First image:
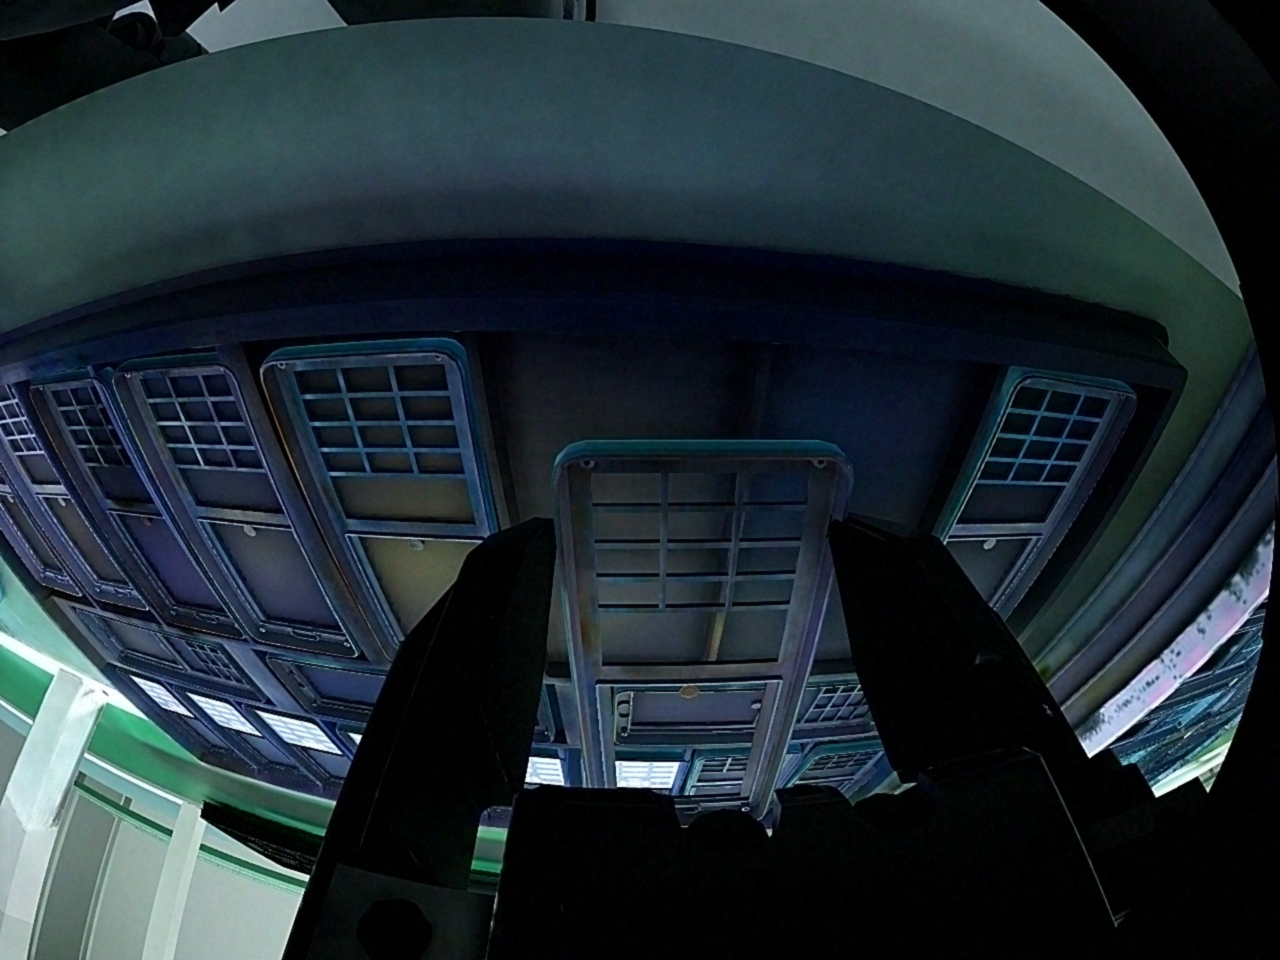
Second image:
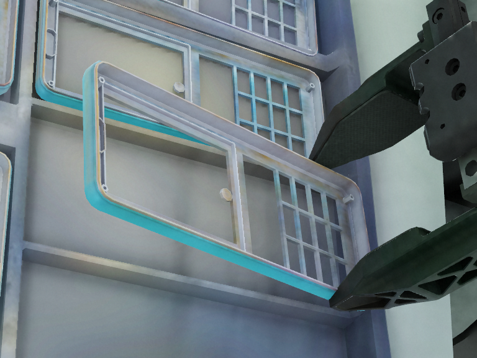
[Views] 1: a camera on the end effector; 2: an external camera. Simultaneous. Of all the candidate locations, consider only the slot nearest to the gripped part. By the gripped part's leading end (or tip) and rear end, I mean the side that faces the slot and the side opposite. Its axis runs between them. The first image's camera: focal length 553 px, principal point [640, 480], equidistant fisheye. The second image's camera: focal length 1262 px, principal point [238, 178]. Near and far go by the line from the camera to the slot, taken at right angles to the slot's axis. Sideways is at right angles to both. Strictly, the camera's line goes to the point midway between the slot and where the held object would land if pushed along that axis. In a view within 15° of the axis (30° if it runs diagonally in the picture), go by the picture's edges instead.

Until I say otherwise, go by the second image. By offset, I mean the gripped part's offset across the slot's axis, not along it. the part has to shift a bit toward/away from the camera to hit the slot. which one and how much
away, 18.1 mm
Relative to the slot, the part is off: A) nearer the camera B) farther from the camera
A
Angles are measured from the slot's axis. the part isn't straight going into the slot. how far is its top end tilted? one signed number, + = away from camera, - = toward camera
+8.6°
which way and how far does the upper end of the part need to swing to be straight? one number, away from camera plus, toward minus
-8.6°
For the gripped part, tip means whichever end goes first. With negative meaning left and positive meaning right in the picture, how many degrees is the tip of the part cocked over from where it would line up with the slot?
-9.4°
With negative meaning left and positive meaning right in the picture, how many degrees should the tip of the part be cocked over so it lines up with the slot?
9.4°
